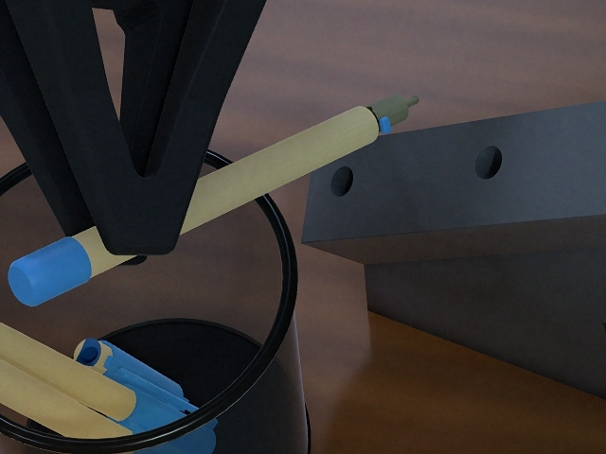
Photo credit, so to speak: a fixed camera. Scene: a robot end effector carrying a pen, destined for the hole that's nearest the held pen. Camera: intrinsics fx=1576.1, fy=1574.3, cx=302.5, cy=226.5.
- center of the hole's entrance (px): (488, 162)
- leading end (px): (418, 98)
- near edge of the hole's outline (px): (500, 167)
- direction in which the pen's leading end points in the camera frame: [0.70, -0.36, 0.62]
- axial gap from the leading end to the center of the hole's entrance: 28.1 mm
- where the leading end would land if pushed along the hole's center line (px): (494, 132)
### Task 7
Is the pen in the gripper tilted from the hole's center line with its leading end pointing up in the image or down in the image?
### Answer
up
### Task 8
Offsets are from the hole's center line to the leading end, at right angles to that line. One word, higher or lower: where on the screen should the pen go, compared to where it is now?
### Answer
lower
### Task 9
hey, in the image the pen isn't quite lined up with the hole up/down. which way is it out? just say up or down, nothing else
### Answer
up
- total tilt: 35 degrees
